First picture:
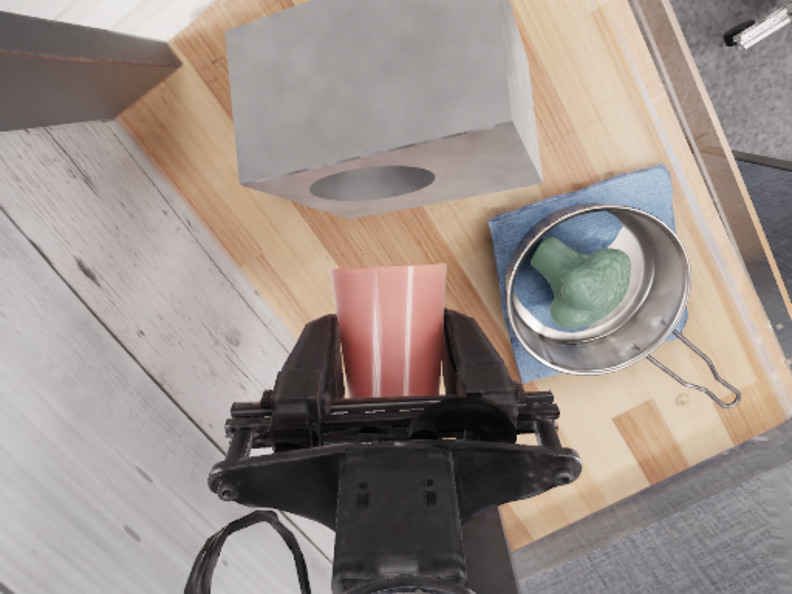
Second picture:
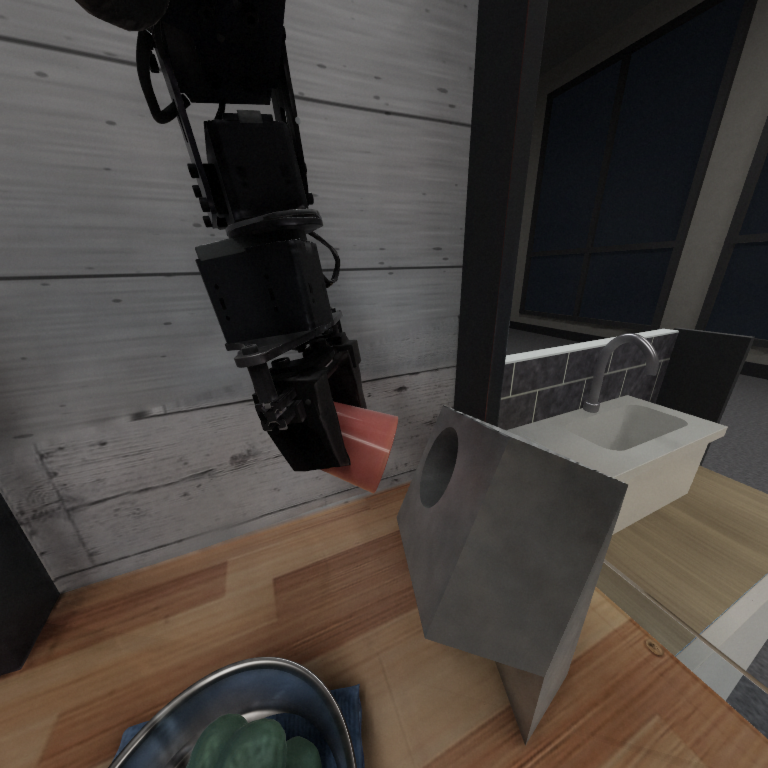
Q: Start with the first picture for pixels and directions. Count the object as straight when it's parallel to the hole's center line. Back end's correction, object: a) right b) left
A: a
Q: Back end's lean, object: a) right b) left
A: b
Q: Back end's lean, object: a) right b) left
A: b
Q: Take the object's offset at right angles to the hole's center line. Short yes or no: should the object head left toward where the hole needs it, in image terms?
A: Yes
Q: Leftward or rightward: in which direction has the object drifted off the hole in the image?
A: Rightward
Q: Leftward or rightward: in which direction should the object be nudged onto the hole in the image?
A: Leftward
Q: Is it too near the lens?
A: No
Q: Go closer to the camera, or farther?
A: Closer.
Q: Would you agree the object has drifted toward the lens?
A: No
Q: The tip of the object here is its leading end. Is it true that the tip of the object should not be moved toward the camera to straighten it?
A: Yes
